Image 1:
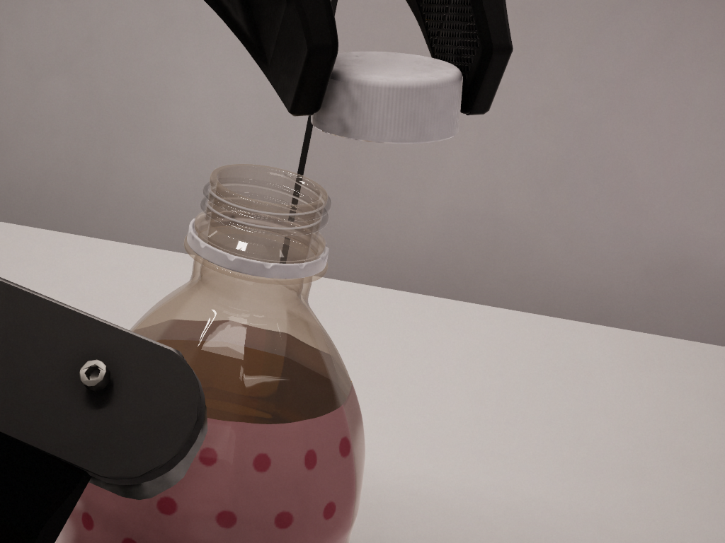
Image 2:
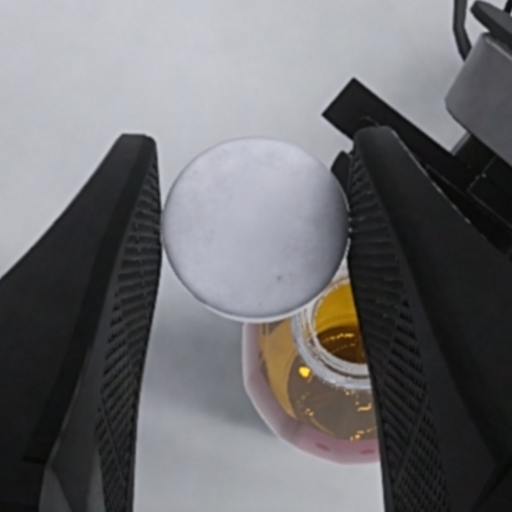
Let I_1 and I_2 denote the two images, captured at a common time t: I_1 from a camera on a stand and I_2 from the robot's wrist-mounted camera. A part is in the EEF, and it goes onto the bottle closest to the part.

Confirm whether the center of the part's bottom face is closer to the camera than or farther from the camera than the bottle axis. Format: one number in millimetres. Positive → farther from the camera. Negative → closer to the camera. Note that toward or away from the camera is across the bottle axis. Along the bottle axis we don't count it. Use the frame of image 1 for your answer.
-3.0
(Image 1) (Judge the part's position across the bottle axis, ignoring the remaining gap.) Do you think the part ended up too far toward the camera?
Yes
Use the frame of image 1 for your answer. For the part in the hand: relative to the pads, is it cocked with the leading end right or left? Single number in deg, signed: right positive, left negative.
-1
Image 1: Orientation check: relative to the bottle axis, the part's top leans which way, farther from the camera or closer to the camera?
farther
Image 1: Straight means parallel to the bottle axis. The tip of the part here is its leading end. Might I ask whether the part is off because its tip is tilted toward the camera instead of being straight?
Yes
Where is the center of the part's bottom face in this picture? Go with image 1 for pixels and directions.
(384, 126)
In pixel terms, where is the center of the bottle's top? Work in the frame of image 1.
(270, 184)
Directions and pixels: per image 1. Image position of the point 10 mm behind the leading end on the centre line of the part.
(388, 78)
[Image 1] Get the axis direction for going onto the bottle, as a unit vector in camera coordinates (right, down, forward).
[-0.19, 0.92, 0.35]
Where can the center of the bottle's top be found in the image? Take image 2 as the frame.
(363, 310)
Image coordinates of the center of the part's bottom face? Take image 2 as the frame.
(256, 237)
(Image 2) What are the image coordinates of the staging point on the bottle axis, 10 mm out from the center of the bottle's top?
(363, 300)
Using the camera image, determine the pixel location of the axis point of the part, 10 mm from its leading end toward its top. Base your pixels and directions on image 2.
(255, 226)
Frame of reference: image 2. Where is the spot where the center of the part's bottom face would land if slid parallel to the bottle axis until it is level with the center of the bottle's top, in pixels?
(267, 262)
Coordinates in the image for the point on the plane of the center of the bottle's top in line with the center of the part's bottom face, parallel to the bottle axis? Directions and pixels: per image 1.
(367, 208)
